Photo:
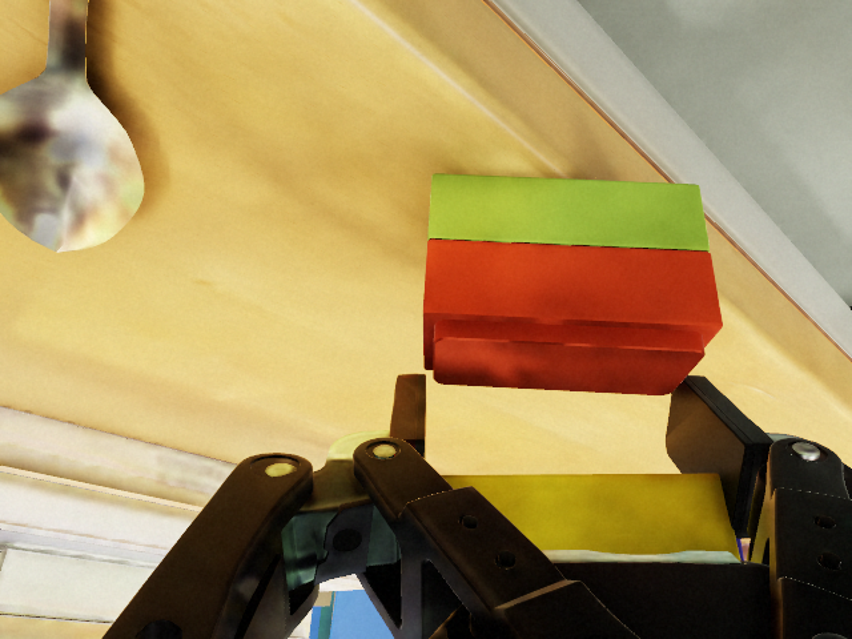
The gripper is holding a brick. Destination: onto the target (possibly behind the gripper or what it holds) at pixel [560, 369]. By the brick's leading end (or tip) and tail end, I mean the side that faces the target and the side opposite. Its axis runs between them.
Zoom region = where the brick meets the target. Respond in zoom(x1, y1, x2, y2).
zoom(230, 139, 730, 639)
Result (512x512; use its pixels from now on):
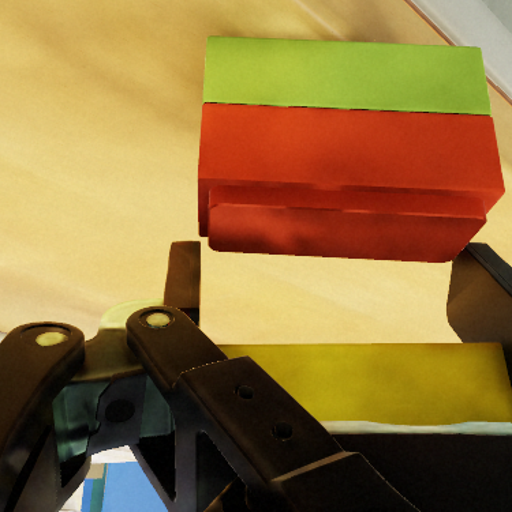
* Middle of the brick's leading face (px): [333, 362]
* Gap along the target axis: 2.5 cm
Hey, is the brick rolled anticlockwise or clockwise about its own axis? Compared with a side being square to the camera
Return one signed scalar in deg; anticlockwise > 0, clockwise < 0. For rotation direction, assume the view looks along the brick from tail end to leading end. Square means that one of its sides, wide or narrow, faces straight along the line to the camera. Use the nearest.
-12
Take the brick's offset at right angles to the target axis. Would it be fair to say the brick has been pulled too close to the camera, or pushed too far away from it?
pushed
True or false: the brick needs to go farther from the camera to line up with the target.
False
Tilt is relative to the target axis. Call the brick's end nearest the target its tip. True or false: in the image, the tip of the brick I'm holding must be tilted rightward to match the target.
True
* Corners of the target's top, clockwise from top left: [207, 203], [493, 218], [451, 264], [207, 252]
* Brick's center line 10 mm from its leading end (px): [338, 408]
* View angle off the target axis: 67 degrees
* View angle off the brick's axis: 77 degrees
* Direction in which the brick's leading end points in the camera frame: [-0.01, -0.88, 0.48]
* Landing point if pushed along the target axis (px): [330, 257]
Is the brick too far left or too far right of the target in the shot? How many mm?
Left, 2 mm
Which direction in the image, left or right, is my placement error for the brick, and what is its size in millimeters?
Left, 2 mm
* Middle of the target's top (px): [338, 236]
